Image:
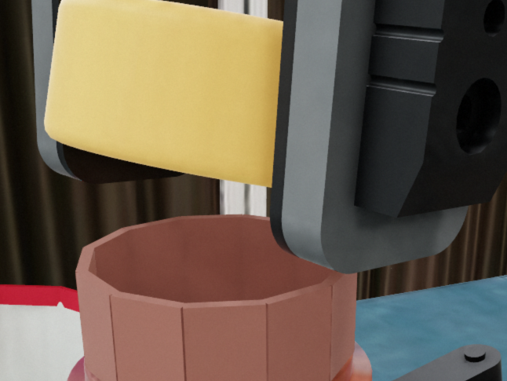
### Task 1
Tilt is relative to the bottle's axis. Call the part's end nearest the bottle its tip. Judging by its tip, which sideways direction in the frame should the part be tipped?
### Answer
Right
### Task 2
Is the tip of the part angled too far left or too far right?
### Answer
Too far left
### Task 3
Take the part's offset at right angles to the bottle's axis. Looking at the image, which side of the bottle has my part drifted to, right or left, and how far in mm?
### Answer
Left, 0.6 mm
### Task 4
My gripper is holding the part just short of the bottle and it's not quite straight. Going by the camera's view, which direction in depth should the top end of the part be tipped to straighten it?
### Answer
Toward the camera
